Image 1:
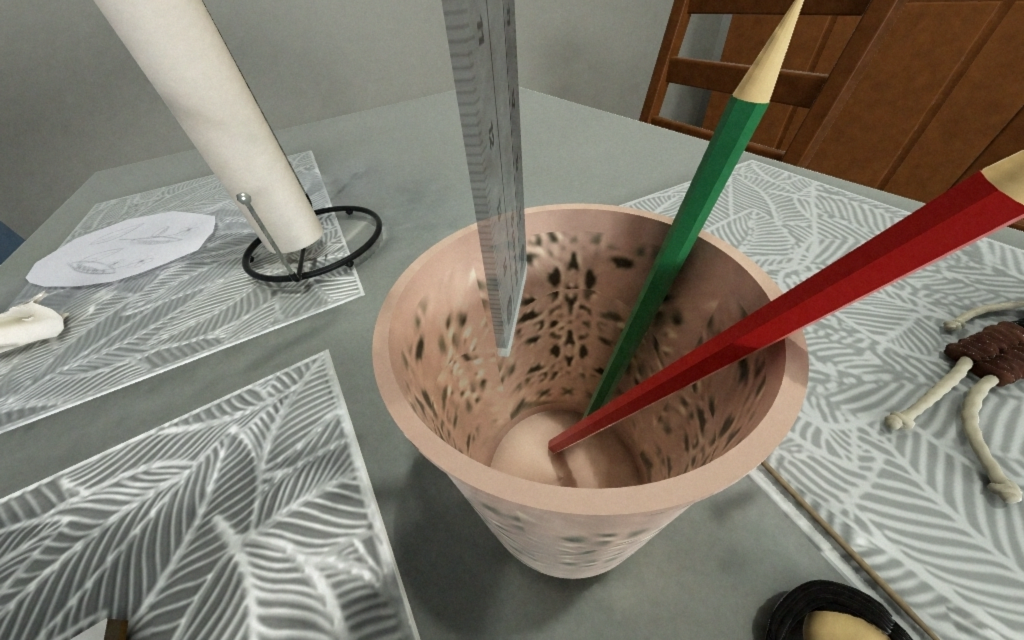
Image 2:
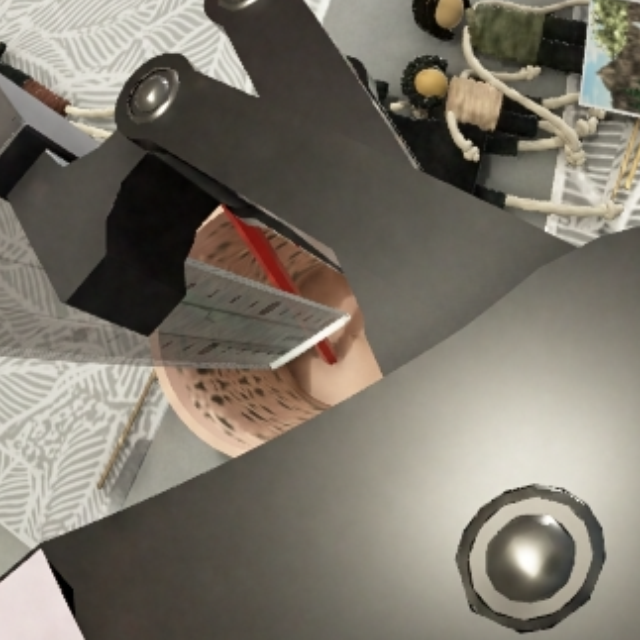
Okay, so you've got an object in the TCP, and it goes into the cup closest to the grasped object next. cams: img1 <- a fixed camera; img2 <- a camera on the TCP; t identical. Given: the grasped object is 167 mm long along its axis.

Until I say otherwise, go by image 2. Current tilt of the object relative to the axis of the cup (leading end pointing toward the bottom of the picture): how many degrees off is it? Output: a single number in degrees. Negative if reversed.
+1

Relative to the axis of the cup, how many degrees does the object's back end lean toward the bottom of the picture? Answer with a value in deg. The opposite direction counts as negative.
-1

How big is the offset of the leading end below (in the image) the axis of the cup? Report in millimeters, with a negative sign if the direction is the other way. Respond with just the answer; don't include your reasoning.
+4.7

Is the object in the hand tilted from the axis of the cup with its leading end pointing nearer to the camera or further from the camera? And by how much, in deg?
1 degree nearer

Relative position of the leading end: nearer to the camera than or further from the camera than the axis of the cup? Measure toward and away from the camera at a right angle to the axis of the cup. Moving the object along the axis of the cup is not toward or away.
nearer

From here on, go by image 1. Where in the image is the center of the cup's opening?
(570, 296)

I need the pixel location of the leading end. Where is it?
(514, 310)

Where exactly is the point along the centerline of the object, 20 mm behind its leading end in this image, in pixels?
(507, 232)

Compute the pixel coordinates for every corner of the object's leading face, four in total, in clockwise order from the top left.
(520, 271), (527, 272), (508, 361), (499, 360)

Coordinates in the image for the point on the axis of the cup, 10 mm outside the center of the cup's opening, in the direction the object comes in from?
(571, 262)

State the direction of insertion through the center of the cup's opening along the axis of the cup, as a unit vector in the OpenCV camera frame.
[0.09, 0.70, 0.71]

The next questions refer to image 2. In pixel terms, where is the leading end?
(312, 342)

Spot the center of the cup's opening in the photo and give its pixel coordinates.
(276, 323)

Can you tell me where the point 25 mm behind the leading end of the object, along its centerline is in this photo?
(287, 339)

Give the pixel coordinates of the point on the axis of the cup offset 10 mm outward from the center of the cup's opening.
(266, 321)

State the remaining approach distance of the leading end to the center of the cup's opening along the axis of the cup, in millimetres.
1.7 mm

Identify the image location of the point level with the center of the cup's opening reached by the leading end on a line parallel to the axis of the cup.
(313, 342)

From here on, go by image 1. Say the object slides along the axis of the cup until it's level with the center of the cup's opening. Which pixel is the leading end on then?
(515, 316)

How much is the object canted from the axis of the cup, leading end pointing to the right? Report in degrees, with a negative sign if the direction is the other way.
-1
